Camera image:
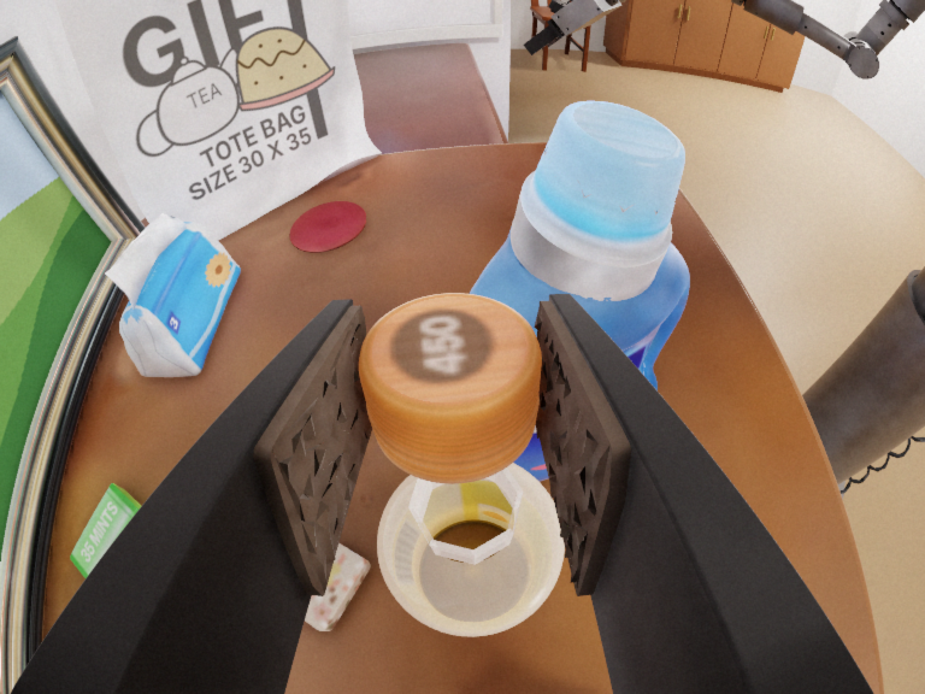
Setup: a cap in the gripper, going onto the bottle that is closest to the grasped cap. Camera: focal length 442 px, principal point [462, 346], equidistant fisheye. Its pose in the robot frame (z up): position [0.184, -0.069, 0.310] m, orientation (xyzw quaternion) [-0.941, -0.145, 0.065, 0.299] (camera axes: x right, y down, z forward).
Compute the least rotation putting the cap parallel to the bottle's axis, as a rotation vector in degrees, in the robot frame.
[11, 3, 0]

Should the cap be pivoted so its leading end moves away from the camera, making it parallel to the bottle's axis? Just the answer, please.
yes

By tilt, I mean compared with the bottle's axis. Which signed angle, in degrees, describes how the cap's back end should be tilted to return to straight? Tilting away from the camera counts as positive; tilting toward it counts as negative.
-11°

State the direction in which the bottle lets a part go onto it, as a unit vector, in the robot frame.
[0.00, 0.00, -1.00]

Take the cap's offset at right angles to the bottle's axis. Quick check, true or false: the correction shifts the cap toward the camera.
True

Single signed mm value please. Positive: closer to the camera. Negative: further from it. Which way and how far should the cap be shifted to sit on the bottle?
11.3

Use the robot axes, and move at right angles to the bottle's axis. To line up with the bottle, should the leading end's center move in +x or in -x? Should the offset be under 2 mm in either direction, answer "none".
+x
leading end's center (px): [454, 413]
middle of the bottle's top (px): [466, 500]
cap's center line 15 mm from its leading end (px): [449, 359]
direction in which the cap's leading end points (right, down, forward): [0.04, 0.73, 0.68]
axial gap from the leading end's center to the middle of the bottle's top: 22.4 mm
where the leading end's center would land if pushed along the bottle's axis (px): [459, 455]
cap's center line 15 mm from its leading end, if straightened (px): [449, 372]
